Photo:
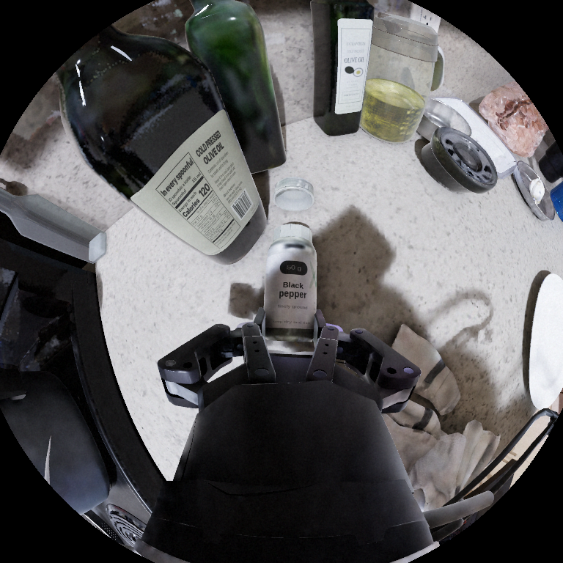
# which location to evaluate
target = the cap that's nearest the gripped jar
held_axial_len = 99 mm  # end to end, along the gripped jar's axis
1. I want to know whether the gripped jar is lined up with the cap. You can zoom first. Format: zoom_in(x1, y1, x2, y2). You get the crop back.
zoom_in(140, 170, 420, 450)
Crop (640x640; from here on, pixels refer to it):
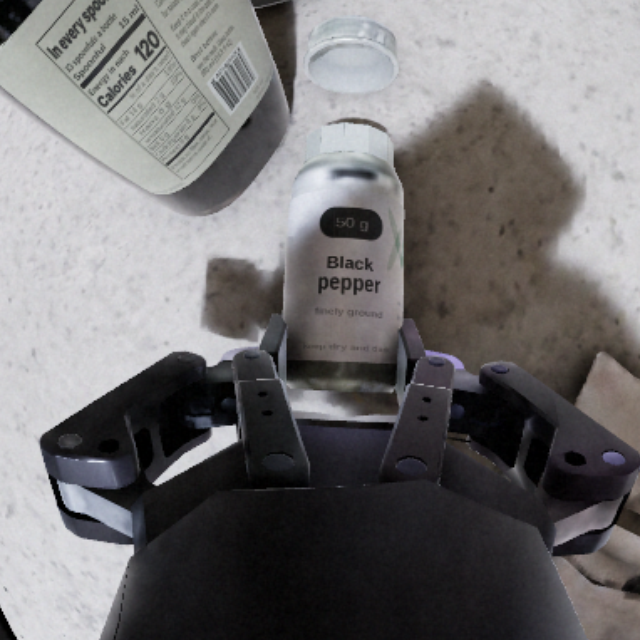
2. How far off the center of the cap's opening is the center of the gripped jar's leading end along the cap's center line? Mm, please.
37 mm
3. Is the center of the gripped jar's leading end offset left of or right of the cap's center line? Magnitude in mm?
0 mm
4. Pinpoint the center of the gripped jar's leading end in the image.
(348, 145)
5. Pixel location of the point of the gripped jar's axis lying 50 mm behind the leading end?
(345, 261)
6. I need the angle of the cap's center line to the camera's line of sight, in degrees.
53.5 deg
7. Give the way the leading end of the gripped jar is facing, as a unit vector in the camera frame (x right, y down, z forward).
[0.05, -0.96, 0.26]
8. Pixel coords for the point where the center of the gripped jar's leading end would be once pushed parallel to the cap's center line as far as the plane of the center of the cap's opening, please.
(351, 74)
